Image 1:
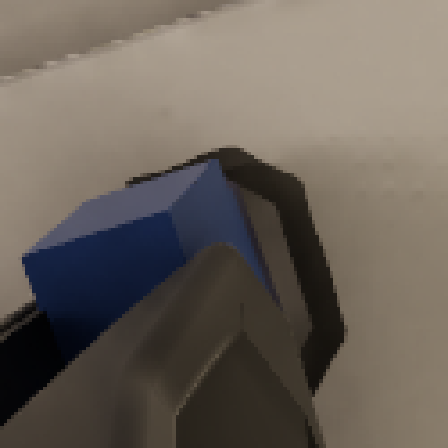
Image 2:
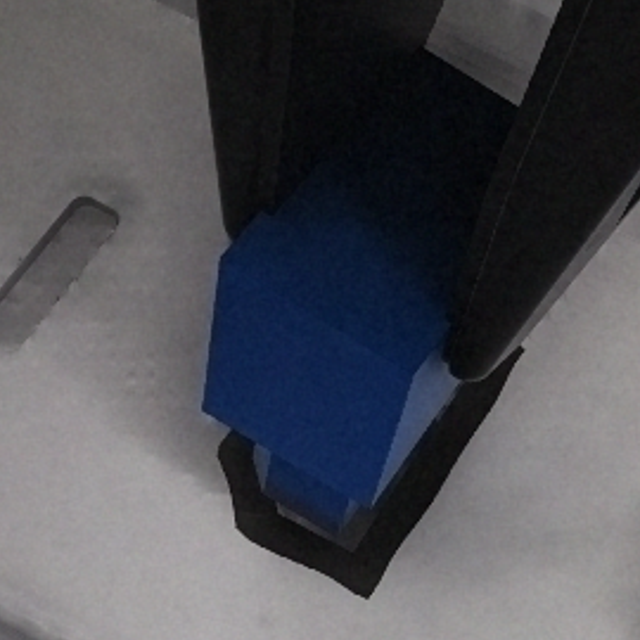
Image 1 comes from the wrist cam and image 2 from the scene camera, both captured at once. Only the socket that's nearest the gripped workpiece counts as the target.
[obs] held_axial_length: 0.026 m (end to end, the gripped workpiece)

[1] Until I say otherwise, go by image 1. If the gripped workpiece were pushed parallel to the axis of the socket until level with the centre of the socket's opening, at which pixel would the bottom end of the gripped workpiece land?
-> (227,260)
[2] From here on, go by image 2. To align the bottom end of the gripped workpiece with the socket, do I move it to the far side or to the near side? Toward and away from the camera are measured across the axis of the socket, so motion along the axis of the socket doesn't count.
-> Far side
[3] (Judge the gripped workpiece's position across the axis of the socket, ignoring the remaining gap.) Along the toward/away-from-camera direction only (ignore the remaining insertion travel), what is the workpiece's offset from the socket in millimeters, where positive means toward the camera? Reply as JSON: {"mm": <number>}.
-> {"mm": 2.1}
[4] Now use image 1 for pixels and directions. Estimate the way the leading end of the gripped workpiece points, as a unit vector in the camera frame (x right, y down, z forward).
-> [0.24, -0.11, 0.97]
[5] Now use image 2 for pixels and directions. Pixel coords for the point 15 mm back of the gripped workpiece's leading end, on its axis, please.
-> (383,307)
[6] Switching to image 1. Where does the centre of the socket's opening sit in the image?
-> (241,281)
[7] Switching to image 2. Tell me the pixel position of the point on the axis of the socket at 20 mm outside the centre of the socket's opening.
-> (334,286)
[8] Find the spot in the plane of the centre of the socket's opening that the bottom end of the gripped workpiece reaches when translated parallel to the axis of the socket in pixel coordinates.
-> (354,449)
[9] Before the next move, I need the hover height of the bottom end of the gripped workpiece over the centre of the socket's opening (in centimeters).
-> 0.43
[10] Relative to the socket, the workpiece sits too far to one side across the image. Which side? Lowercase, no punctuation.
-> left
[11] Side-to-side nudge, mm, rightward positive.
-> 0.9 mm
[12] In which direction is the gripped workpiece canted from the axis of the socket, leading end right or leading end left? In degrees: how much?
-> 14° left
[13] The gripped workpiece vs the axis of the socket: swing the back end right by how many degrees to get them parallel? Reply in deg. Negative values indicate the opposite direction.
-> -14
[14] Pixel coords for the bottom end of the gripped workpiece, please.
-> (348,425)
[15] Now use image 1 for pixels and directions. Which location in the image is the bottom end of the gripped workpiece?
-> (220,263)
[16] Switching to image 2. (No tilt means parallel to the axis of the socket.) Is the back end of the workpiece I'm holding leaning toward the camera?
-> No.
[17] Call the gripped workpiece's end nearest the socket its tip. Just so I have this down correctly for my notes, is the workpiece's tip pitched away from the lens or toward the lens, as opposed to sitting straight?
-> Toward
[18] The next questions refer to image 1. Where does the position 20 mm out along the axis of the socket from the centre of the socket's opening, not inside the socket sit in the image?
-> (209,300)
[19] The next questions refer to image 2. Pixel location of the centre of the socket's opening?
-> (360,423)
